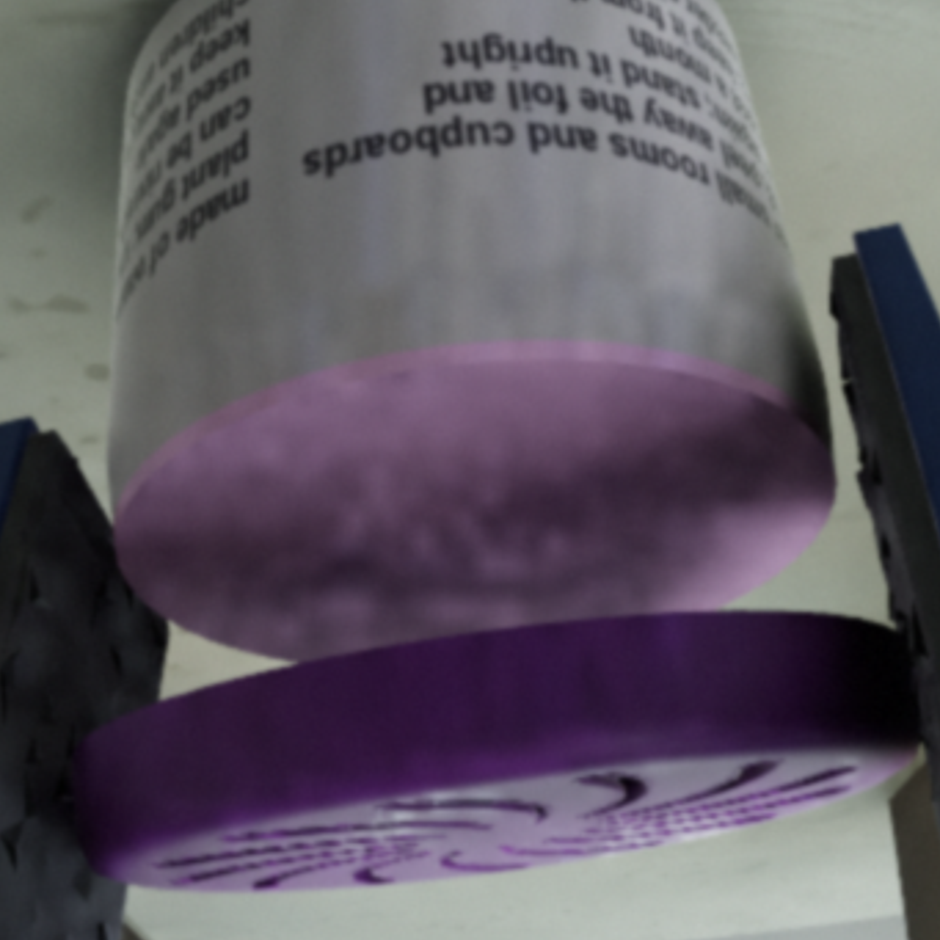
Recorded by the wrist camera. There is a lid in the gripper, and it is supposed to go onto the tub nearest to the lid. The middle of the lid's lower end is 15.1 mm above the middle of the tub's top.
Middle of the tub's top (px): x=478, y=544
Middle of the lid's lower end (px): x=492, y=726
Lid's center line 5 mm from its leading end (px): x=501, y=792
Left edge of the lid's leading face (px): x=84, y=777
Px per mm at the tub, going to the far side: 5.2
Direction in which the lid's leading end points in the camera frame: [-0.13, -0.93, 0.34]
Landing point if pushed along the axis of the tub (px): x=474, y=542
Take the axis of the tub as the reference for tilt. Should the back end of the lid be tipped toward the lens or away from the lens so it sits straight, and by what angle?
Toward the lens, 8°
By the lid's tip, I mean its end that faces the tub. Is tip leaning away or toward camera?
toward
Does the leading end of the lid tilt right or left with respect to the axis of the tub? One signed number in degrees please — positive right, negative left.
-2
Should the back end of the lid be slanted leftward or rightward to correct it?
It should be slanted leftward.
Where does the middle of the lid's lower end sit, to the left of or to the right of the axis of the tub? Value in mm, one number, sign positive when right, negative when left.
-0.3
